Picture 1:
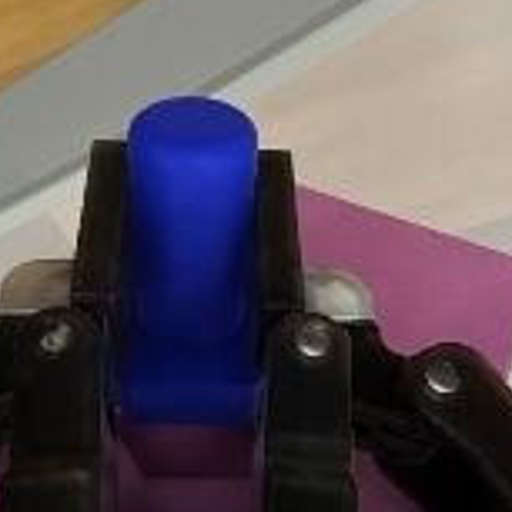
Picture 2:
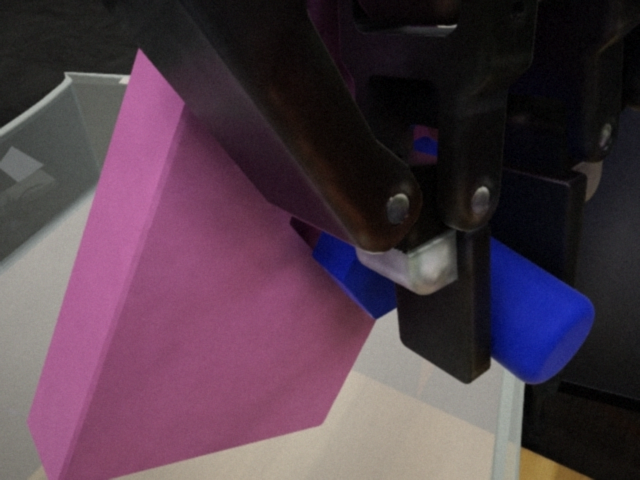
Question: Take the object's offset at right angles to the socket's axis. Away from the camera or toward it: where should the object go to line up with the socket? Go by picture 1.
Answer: Toward it

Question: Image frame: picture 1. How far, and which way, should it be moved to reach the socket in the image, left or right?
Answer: 4.3 mm right
